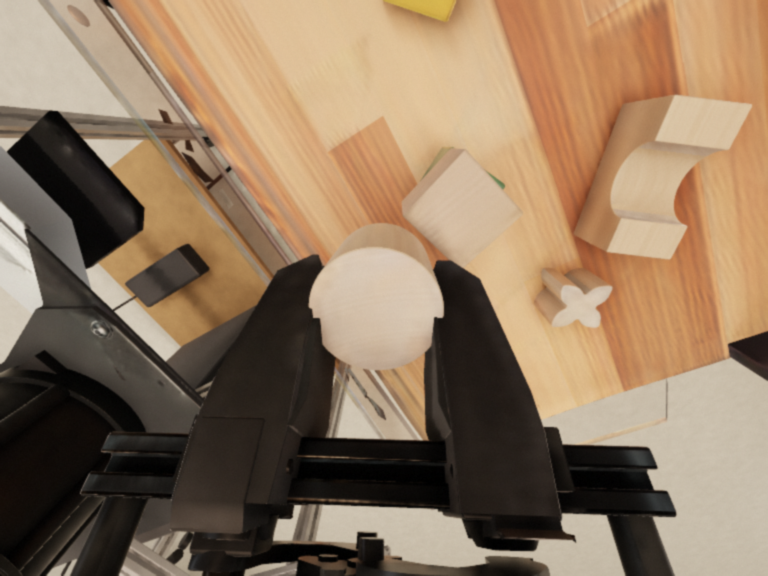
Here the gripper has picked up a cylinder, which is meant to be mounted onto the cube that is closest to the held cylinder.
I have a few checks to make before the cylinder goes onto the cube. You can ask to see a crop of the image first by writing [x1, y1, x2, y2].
[200, 80, 610, 490]
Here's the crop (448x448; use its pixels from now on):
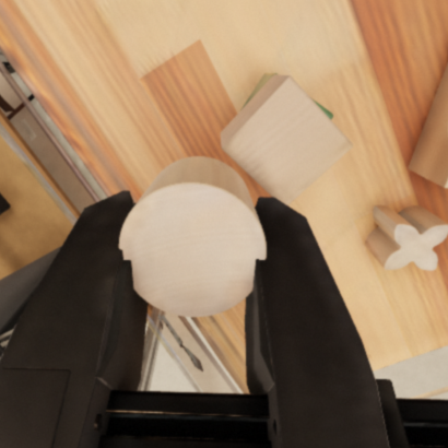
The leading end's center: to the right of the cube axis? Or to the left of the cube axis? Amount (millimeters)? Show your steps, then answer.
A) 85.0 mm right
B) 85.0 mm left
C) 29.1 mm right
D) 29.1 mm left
Leading end at [198, 208], cube at [287, 147]
Gap along the axis ≈ 22.2 mm
Pushed straight on, it lands at [202, 183]
Its miss has a component of 91.9 px left
Scale that way ≈ 3.16 px/mm
Offset = 91.9 / 3.16 = 29.1 mm
Answer: D
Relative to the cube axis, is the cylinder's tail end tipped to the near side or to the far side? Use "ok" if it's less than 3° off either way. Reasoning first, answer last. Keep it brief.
If it were straight, the cylinder would be seen about 22° from end-on
It's seen about 17° from end-on
Its tail end leans 22 - 17 = 5° to the near side, so its leading end points to the far side
Answer: near side
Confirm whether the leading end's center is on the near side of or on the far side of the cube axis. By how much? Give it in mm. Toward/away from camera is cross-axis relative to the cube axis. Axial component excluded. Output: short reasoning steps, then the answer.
Leading end at [198, 208], cube at [287, 147]
Gap along the axis ≈ 22.2 mm
Pushed straight on, it lands at [202, 183]
Its miss has a component of 9.3 px to the far side
Scale that way ≈ 3.03 px/mm
Offset = 9.3 / 3.03 = 3.1 mm
Answer: far side, 3.1 mm
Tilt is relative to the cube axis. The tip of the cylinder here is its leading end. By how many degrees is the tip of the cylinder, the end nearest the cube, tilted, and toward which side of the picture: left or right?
2° to the left
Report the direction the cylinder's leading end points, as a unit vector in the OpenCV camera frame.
[0.04, -0.35, 0.94]
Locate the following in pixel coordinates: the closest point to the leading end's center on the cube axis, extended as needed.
[304, 165]
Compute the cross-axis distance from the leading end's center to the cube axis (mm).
29.2 mm
